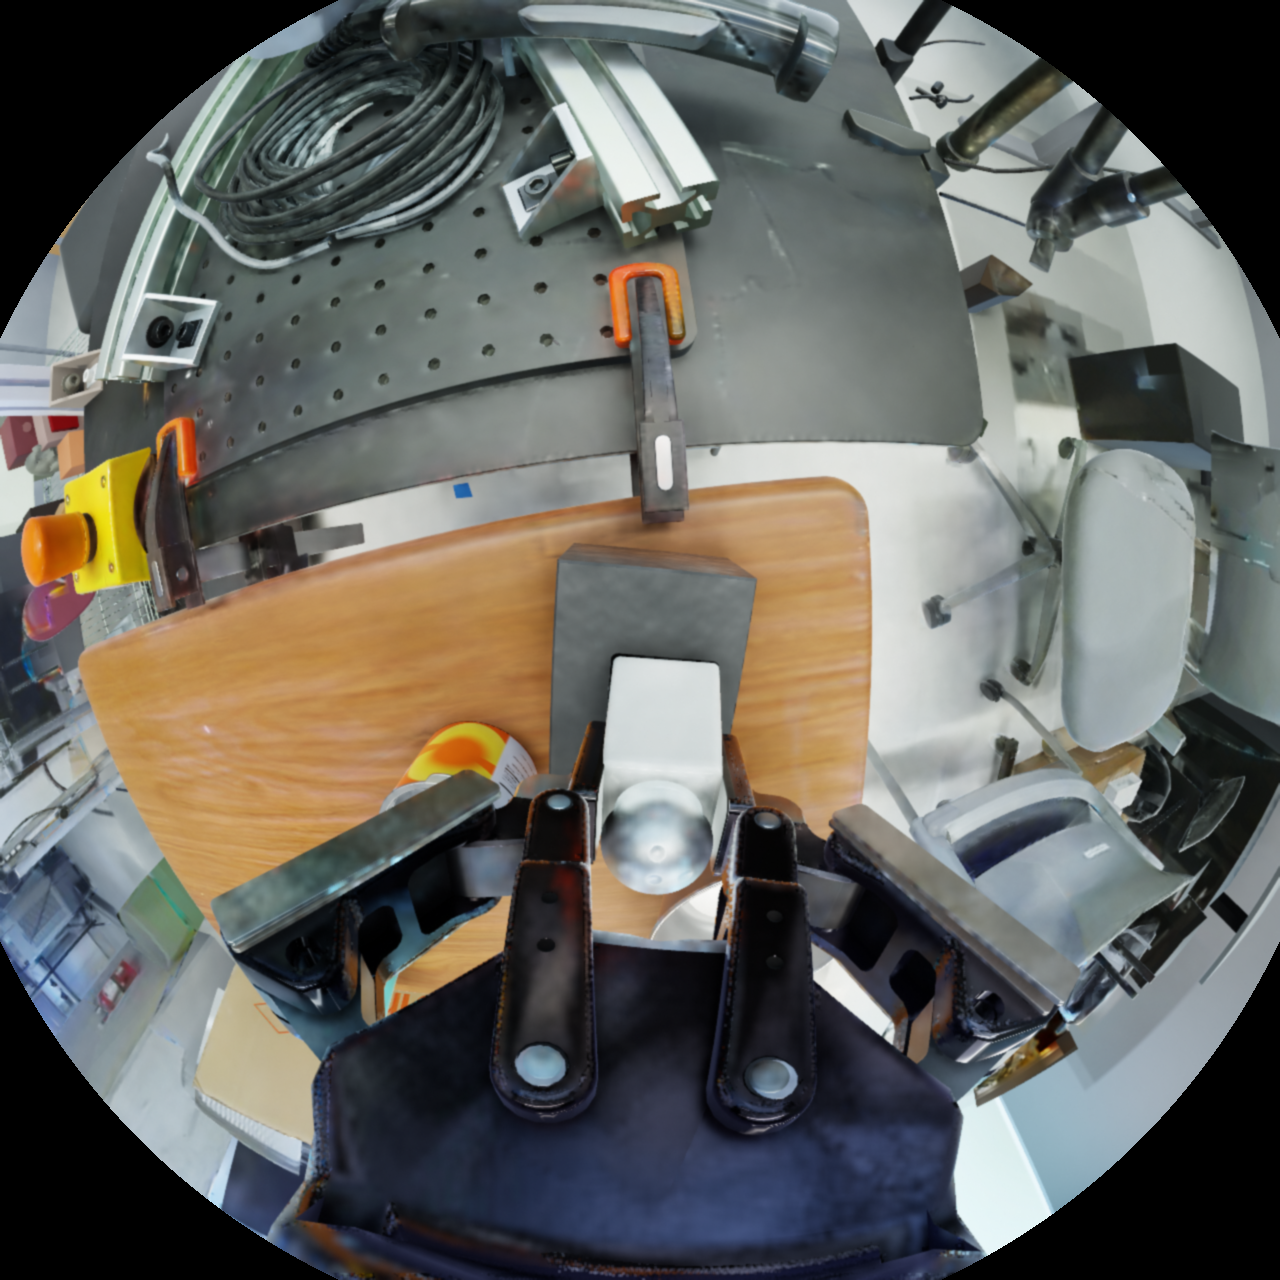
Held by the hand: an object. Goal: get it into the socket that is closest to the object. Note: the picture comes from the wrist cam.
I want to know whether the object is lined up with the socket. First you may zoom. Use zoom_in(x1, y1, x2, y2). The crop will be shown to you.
zoom_in(510, 600, 850, 940)
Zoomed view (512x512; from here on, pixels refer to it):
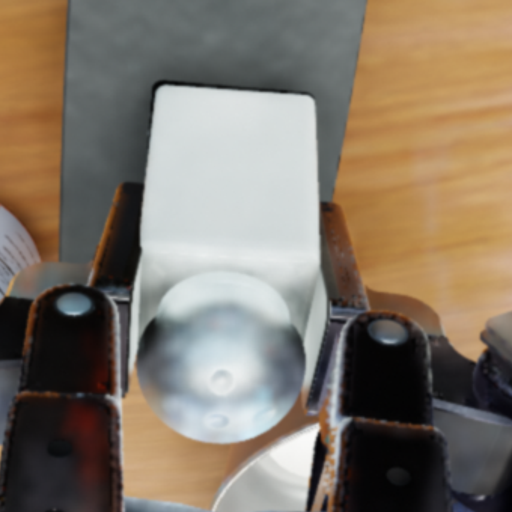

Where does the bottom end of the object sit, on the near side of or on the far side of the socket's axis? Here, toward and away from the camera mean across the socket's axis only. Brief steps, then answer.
Leading end at [230, 158], socket at [226, 161]
Gap along the axis ≈ 3.8 mm
Pushed straight in, it lands at [229, 151]
Its miss has a component of 9.2 px to the near side
Scale that way ≈ 3.81 px/mm
Offset = 9.2 / 3.81 = 2.4 mm
So: Near side

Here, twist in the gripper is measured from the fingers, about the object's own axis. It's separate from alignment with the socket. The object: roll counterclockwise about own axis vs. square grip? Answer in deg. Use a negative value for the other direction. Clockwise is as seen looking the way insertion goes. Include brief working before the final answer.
Across its leading end, its midline runs from [154, 152] to [306, 163]
Square in the fingers, that would run from [154, 150] to [306, 165]
So it's rolled about 2° counterclockwise
So: 2

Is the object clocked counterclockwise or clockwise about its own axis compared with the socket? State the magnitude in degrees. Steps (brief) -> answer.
Across its leading end, its midline runs from [154, 152] to [306, 163]
Matched to the socket, that would run from [154, 149] to [306, 166]
So it's rolled about 3° counterclockwise
So: Counterclockwise, 3 degrees

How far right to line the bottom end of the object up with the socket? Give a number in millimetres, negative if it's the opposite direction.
-1.1

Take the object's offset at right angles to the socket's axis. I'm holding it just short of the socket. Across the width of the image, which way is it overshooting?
To the right.

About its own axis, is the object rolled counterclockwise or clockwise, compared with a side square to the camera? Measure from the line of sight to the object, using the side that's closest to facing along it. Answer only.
Clockwise

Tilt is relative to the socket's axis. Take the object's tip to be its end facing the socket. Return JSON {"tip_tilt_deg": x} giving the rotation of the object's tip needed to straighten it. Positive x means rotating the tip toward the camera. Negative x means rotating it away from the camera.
{"tip_tilt_deg": -3}

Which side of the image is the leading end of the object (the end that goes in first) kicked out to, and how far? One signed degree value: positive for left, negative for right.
-6°

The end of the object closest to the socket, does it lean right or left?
It leans right.
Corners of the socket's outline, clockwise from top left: [152, 79], [316, 92], [292, 234], [140, 224]
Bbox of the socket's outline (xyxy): [140, 79, 316, 234]
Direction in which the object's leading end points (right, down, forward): [0.06, -0.36, 0.93]
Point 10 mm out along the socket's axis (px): [229, 180]
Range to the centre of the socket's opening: 17.5 cm
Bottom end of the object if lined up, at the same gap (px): [227, 168]
